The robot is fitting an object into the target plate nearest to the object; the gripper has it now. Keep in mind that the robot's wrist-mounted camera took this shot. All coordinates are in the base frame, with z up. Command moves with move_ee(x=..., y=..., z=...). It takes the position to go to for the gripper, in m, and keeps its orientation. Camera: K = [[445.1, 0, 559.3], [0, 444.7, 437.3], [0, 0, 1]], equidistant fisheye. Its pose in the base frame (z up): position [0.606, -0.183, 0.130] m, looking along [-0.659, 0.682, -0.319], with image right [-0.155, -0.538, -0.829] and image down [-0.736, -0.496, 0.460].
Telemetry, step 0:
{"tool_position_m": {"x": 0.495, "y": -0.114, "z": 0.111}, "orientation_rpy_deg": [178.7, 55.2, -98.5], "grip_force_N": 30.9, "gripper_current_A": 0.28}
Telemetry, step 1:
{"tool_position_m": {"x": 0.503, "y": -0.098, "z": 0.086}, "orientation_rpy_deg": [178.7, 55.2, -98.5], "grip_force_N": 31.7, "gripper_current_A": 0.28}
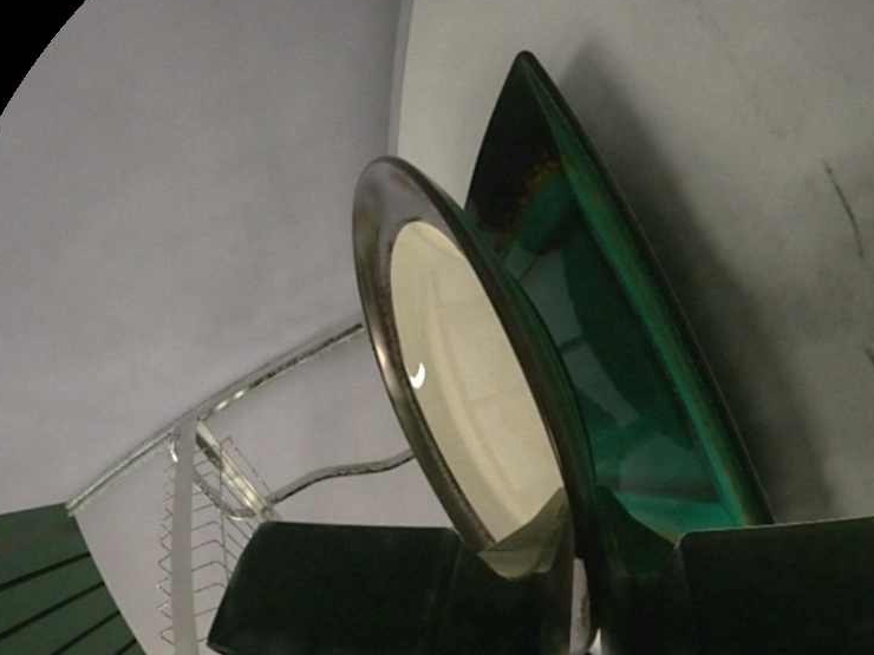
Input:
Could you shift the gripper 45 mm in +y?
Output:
move_ee(x=0.503, y=-0.053, z=0.086)
